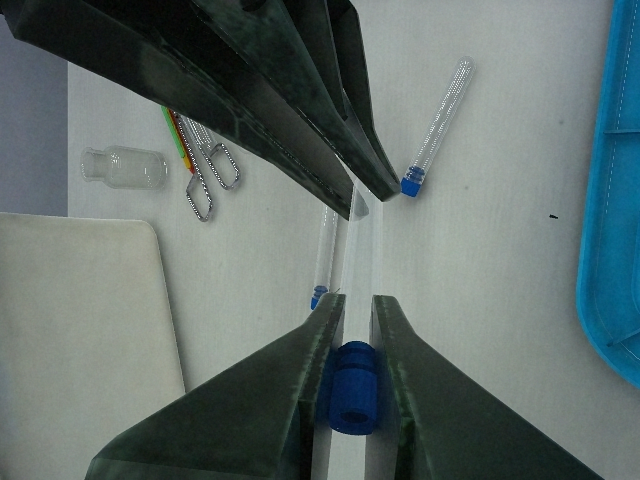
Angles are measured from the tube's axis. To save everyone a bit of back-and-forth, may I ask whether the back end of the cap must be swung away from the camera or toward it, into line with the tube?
Toward
